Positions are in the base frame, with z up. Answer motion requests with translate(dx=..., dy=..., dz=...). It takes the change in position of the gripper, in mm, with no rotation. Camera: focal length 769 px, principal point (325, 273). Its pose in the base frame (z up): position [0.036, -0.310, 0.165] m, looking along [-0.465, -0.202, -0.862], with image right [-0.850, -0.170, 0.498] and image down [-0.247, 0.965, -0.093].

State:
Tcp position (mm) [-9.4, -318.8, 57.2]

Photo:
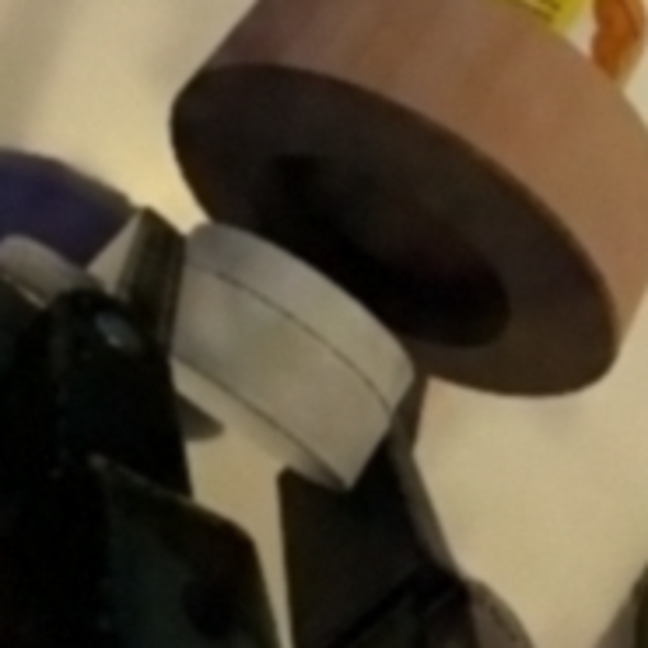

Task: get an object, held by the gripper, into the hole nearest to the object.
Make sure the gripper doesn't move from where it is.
translate(dx=0.0, dy=0.0, dz=0.0)

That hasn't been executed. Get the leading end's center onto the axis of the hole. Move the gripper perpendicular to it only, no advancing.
translate(dx=-3.3, dy=1.5, dz=4.4)
